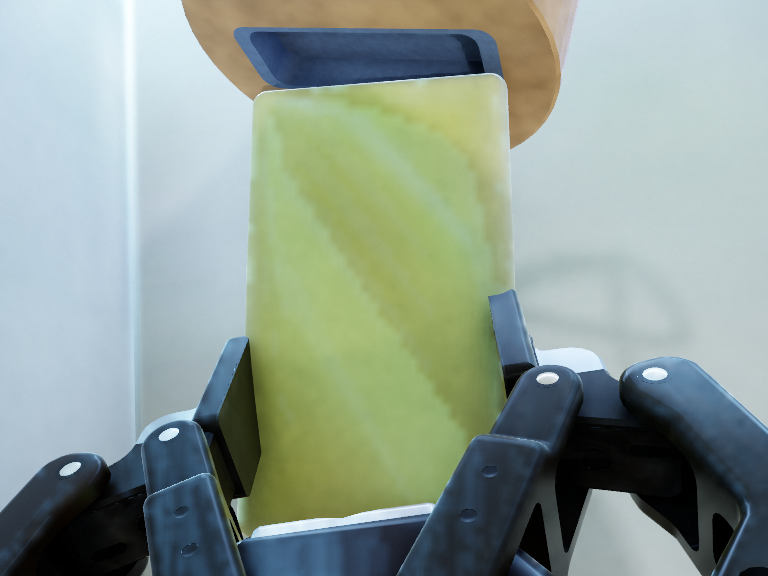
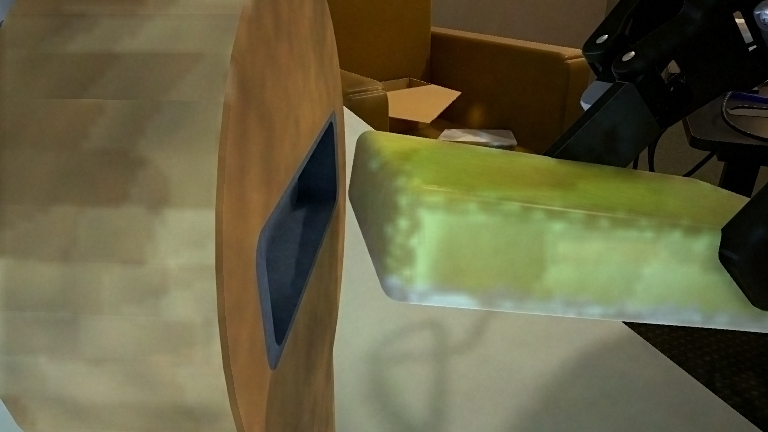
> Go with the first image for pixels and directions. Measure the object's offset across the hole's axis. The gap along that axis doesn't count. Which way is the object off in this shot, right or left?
It's off to the right.

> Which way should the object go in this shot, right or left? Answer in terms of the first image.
It should go left.

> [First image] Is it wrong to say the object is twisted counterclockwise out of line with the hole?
Yes

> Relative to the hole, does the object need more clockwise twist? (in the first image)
No.

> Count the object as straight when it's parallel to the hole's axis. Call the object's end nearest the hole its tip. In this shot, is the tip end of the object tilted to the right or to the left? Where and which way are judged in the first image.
It's tilted to the left.

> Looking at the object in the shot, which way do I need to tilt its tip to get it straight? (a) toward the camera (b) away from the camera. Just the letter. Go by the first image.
b

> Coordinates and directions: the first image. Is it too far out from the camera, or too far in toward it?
Too far in toward the camera, 4.2 mm.

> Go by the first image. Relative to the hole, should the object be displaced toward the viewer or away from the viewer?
Away from the viewer
